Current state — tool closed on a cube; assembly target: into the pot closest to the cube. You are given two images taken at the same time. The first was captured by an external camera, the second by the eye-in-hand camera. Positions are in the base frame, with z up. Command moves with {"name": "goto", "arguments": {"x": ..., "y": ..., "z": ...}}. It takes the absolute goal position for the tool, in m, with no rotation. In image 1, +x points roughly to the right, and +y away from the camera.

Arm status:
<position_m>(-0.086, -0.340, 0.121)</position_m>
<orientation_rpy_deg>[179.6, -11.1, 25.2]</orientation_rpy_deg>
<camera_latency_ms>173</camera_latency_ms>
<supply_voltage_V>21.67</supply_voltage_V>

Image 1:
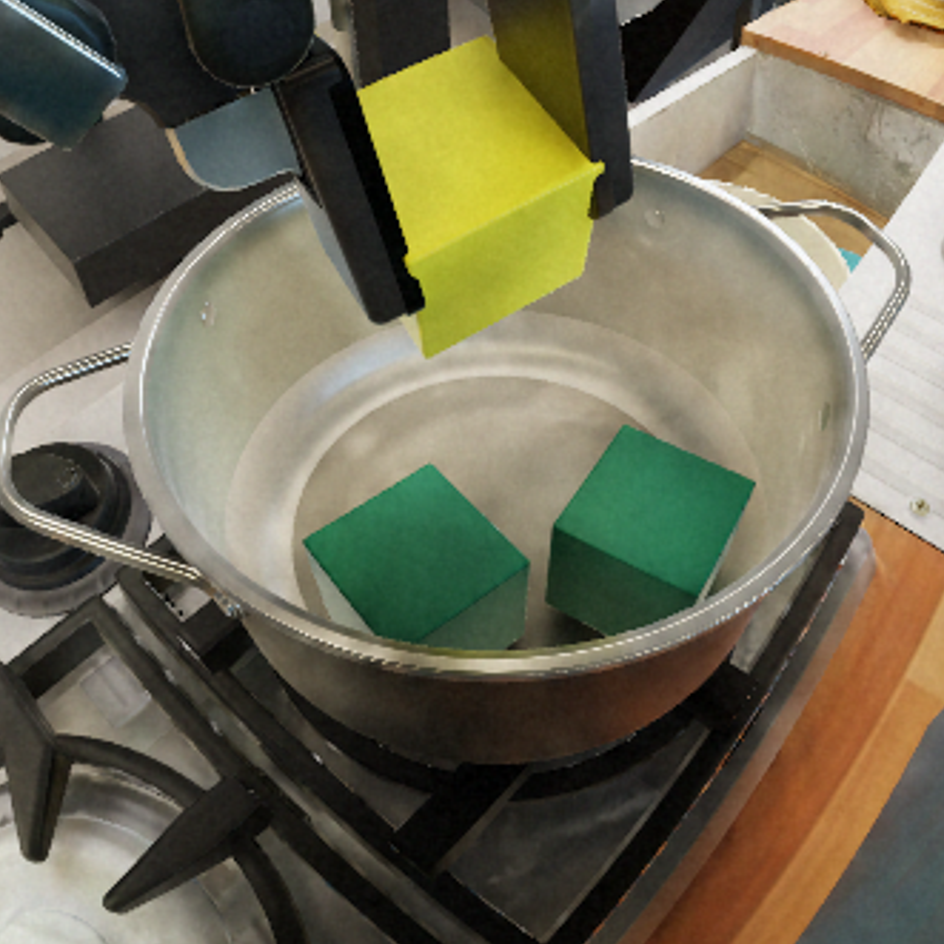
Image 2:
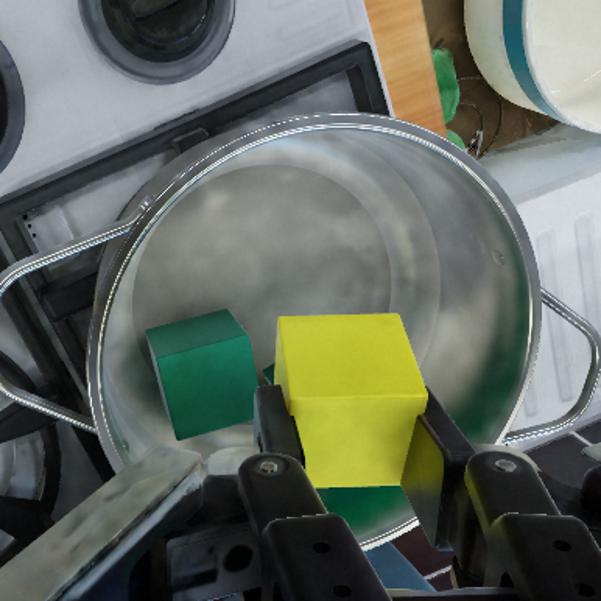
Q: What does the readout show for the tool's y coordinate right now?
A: -0.340

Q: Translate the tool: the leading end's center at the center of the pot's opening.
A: {"name": "goto", "arguments": {"x": -0.081, "y": -0.344, "z": 0.109}}
